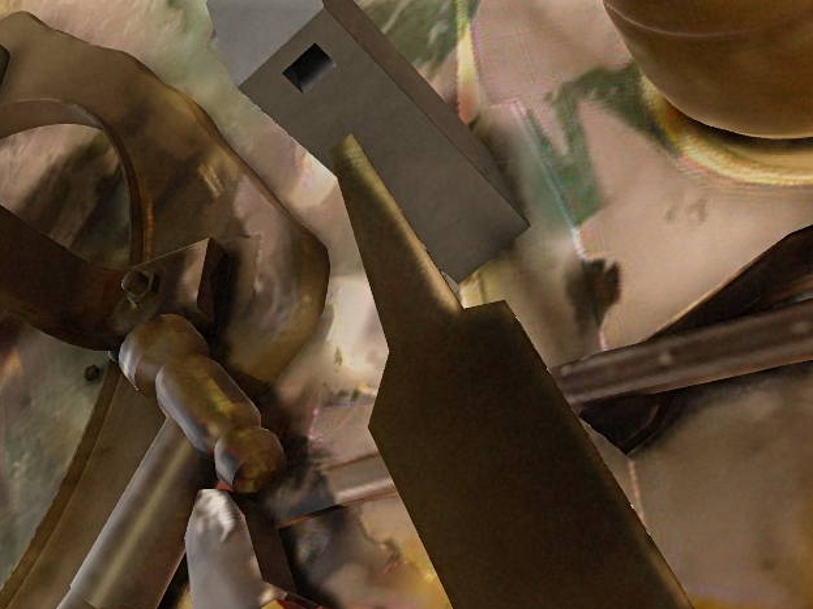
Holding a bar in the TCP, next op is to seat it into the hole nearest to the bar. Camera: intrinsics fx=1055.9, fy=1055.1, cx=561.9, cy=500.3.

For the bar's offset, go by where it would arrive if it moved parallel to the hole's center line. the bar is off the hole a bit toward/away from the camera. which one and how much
away, 5 mm

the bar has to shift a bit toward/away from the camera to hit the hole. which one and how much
toward, 5 mm

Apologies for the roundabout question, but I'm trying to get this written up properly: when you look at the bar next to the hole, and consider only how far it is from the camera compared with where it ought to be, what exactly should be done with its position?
Move it closer to the camera

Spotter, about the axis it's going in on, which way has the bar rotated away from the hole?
Clockwise

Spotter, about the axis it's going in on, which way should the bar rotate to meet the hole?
Counterclockwise
